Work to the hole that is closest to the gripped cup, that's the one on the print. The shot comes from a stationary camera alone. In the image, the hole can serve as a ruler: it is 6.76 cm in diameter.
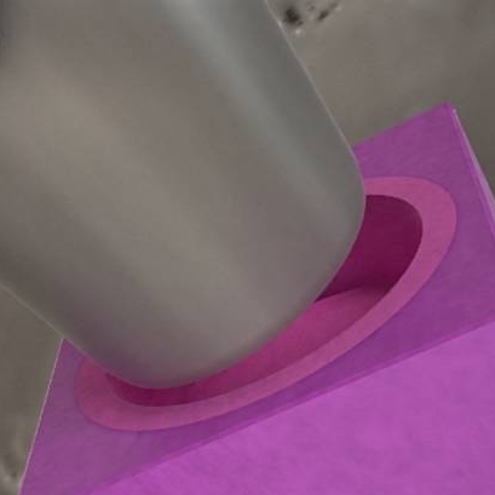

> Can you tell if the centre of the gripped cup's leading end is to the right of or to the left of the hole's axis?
left
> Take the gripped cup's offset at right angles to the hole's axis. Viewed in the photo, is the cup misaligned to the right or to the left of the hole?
Left
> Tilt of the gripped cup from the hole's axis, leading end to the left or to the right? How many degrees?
right, 10°
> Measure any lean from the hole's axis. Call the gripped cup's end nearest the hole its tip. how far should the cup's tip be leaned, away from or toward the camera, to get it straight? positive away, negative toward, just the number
-8°
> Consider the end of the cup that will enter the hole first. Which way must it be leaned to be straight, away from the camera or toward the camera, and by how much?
Toward the camera, 8°
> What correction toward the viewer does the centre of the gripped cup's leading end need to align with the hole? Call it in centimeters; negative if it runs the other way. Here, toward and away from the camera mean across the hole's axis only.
-0.73
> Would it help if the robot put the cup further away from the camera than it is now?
Yes
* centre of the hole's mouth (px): [259, 294]
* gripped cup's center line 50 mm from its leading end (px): [61, 67]
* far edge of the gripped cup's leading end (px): [197, 210]
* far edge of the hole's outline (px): [228, 240]
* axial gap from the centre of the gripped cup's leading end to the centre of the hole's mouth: 0.96 cm
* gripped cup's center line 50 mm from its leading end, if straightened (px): [98, 28]
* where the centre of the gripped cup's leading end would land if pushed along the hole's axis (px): [257, 312]
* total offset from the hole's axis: 0.75 cm
